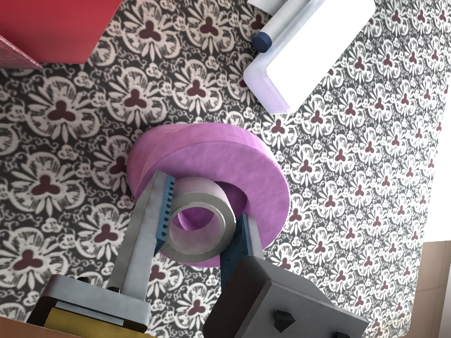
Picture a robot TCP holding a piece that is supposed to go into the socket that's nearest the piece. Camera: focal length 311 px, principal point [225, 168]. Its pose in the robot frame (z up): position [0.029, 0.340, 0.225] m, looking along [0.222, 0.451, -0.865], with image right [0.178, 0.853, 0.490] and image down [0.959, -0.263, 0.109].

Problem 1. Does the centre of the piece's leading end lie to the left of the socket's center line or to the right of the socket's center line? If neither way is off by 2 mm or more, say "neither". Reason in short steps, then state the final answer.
Leading end at [192, 210], socket at [214, 212]
Gap along the axis ≈ 4.2 mm
Pushed straight in, it lands at [191, 206]
Its miss has a component of 22.1 px left
Scale that way ≈ 1.83 px/mm
Offset = 22.1 / 1.83 = 12.1 mm
Answer: left
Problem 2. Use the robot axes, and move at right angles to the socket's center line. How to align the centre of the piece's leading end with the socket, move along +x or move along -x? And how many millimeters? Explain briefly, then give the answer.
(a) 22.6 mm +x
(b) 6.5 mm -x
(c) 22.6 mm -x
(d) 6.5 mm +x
Move right ≈ 12.0 mm, along [0.14, 0.90, 0.41]
Move to the far side ≈ 5.1 mm, along [0.95, 0.00, -0.32]
x: 12.0 × 0.14 + 5.1 × 0.95 = 6.5 mm
Answer: d
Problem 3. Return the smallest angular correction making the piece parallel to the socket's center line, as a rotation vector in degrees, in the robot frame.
[6, 7, 1]
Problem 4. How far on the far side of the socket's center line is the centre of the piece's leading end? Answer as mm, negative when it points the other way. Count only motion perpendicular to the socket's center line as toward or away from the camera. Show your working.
Leading end at [192, 210], socket at [214, 212]
Gap along the axis ≈ 4.2 mm
Pushed straight in, it lands at [191, 206]
Its miss has a component of 7.6 px to the near side
Scale that way ≈ 1.48 px/mm
Offset = 7.6 / 1.48 = 5.1 mm
Answer: -5.1
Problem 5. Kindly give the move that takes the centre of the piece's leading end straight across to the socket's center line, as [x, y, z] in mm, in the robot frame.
[6.5, 10.8, 3.4]
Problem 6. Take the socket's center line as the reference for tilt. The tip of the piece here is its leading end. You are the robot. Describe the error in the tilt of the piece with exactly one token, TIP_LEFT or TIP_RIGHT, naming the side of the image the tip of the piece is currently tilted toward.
TIP_LEFT
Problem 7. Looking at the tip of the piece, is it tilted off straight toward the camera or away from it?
Away
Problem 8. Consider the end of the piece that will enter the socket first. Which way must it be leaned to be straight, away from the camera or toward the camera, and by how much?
Toward the camera, 8°
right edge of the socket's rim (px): [250, 209]
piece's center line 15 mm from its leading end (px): [194, 225]
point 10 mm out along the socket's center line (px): [215, 223]
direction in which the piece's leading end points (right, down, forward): [-0.18, -0.36, 0.92]
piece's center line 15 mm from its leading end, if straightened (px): [192, 229]
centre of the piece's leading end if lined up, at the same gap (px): [215, 216]
